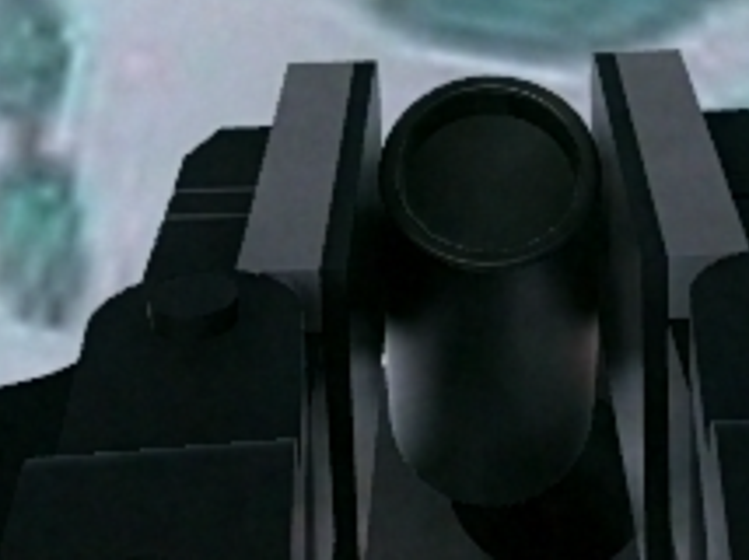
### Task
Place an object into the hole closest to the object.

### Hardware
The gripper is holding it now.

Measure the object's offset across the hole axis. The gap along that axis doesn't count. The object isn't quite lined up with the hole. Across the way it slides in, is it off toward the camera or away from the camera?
away
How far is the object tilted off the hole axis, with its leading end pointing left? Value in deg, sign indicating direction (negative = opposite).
0
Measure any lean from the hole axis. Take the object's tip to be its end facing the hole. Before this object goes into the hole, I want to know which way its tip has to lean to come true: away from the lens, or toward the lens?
Toward the lens
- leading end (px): x=491, y=406
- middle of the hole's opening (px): x=550, y=476
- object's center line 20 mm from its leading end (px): x=490, y=295
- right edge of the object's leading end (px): x=592, y=410
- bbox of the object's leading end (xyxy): [390, 312, 592, 507]
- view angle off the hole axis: 31°
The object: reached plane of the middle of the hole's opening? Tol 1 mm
no
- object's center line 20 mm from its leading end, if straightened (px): x=494, y=263
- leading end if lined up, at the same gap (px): x=553, y=423
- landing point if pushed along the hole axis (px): x=490, y=460
